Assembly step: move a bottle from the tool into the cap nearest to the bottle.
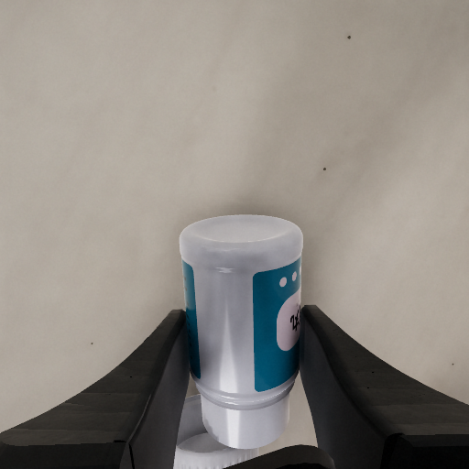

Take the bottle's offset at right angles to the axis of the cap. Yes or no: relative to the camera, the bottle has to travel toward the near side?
No

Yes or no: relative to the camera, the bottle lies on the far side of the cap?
No

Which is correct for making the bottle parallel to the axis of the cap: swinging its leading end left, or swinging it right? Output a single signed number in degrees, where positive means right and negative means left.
-0.8

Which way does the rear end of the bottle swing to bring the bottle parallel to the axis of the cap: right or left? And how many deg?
0.8° right

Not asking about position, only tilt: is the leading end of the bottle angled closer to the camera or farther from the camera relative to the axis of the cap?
farther

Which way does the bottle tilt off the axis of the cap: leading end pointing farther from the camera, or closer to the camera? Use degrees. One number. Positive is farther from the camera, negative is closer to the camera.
10.3

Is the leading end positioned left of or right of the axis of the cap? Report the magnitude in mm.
13.3 mm right

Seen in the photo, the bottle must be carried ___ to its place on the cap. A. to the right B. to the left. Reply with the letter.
B
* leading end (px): (245, 411)
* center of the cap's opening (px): (209, 418)
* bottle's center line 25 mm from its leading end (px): (243, 351)
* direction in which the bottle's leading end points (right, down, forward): [0.03, 0.96, 0.28]
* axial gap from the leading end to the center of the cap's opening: 4.2 mm
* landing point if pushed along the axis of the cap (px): (245, 422)
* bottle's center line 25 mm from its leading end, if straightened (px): (244, 344)
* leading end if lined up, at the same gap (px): (208, 408)
